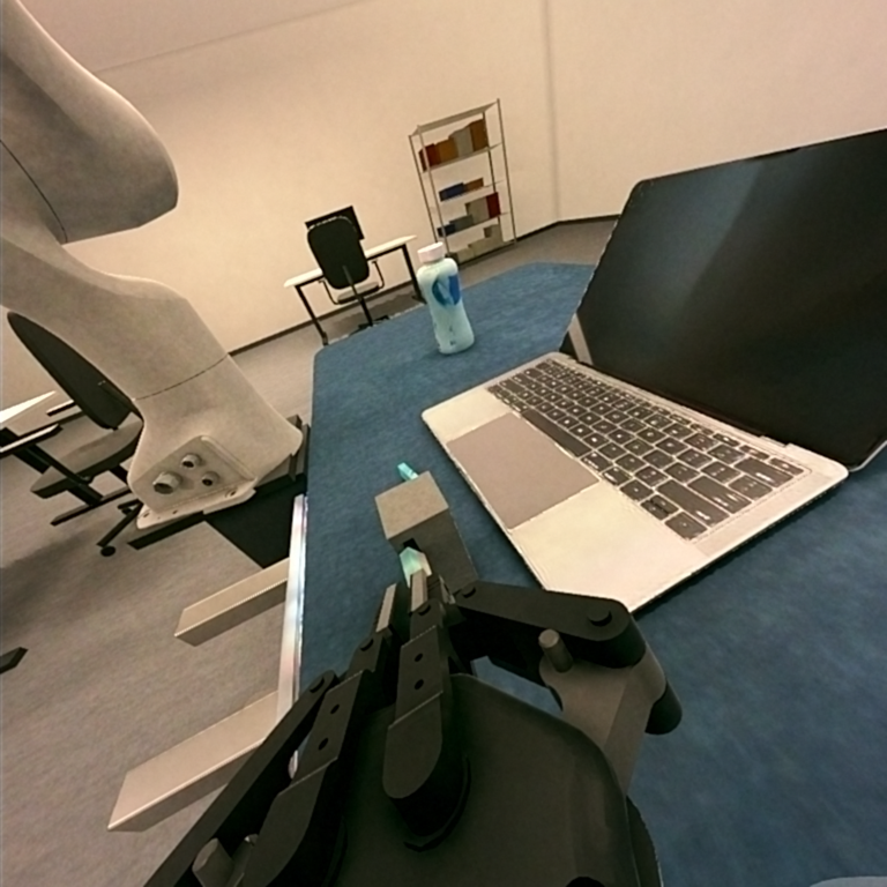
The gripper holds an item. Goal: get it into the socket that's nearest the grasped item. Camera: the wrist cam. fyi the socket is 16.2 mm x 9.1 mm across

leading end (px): (412, 554)
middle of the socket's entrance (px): (410, 548)
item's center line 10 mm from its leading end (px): (416, 567)
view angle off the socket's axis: 51 degrees
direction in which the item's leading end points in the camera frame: [-0.33, -0.48, 0.81]
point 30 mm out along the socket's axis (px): (426, 592)
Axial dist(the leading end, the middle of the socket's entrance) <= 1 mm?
yes
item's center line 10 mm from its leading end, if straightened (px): (416, 567)
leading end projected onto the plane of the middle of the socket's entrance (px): (411, 553)
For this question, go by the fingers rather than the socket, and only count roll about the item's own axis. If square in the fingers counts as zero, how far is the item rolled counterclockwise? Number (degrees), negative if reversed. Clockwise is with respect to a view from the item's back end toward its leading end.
20
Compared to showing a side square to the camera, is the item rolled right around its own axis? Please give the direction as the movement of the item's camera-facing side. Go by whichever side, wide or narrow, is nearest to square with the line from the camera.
no
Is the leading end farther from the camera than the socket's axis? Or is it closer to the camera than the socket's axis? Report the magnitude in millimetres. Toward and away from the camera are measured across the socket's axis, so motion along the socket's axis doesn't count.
4.4 mm farther
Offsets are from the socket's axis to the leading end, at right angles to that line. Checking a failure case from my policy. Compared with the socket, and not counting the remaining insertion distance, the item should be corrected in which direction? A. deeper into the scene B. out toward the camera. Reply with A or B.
B
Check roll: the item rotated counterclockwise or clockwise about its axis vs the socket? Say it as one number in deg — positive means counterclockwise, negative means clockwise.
27
